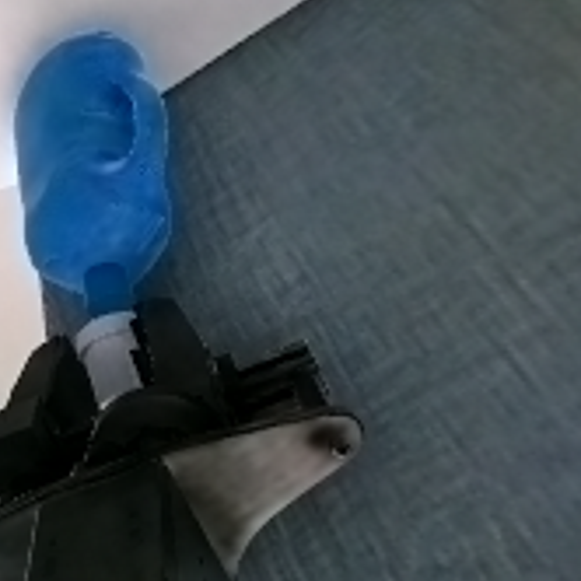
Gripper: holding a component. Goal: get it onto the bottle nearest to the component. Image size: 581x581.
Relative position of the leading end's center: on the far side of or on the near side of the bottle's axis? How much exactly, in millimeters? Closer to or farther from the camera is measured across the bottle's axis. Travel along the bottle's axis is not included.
2.6 mm to the far side
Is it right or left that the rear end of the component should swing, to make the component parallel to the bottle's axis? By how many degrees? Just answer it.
3° left
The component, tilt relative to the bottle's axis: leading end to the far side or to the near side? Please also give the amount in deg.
3° to the near side
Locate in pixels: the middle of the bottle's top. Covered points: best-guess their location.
(111, 307)
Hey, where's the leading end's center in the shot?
(116, 333)
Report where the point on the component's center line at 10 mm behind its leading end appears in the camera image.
(123, 361)
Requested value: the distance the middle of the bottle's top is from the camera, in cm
18.2 cm
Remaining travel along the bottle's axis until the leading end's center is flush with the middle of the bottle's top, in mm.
8.0 mm
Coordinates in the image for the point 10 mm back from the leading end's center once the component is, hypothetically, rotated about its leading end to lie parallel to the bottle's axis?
(121, 361)
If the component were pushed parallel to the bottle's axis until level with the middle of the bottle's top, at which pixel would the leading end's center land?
(112, 312)
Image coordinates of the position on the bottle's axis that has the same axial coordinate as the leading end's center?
(115, 328)
